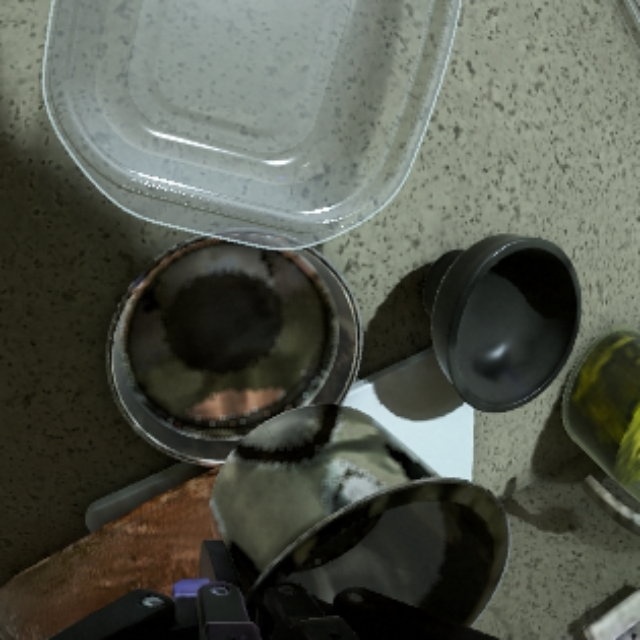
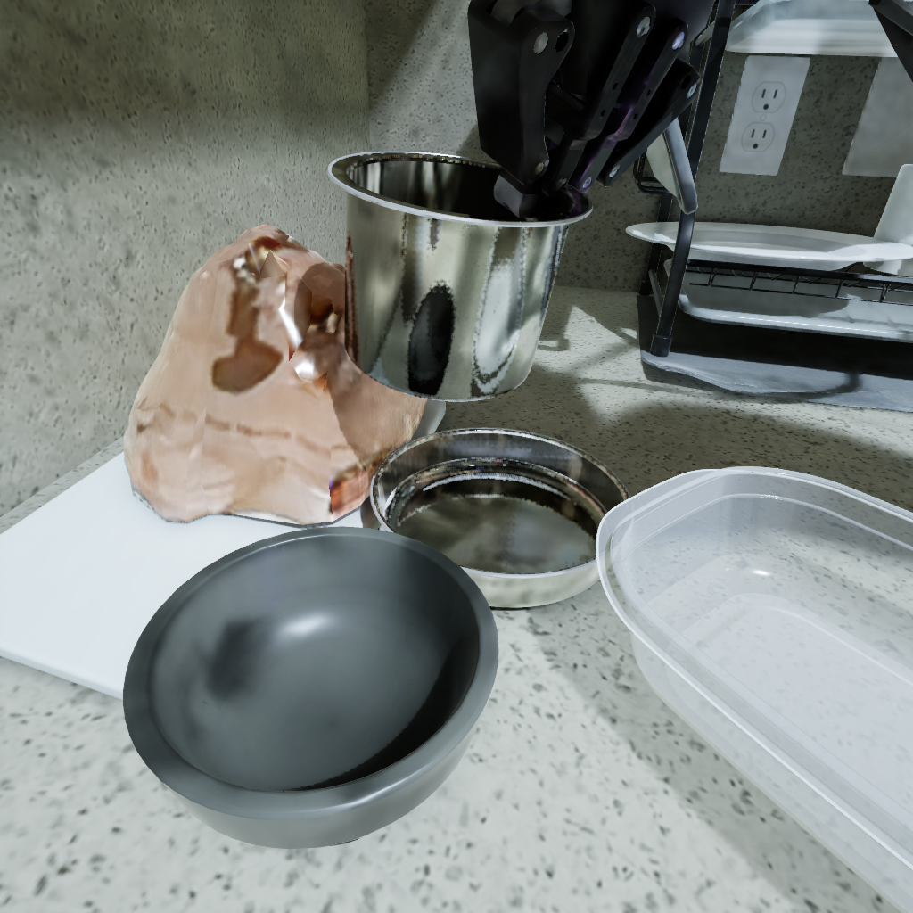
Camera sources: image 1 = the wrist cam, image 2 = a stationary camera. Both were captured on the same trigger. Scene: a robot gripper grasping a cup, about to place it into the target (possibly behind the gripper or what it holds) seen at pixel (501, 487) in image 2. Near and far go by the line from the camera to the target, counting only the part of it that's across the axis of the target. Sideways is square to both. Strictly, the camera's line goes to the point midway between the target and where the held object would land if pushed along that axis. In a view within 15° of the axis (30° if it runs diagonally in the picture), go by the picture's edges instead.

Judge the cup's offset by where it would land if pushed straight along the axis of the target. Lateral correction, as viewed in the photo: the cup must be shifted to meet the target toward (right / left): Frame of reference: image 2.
Right
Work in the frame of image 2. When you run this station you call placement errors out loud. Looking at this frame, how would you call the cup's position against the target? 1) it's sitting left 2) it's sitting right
1
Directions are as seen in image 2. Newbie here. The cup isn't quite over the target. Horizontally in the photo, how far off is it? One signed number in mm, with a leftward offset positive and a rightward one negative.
+35 mm
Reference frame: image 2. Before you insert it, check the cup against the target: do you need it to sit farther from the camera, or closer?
Closer
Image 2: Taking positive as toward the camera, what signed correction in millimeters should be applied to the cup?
+4 mm
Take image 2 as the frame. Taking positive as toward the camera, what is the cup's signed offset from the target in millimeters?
-4 mm
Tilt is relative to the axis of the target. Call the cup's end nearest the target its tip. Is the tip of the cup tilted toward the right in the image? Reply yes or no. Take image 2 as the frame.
no
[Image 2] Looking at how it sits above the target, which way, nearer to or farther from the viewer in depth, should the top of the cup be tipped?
Away from the viewer
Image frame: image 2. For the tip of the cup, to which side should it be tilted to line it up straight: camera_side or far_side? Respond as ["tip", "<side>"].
["tip", "camera_side"]
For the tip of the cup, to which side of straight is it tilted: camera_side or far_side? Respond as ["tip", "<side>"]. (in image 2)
["tip", "far_side"]
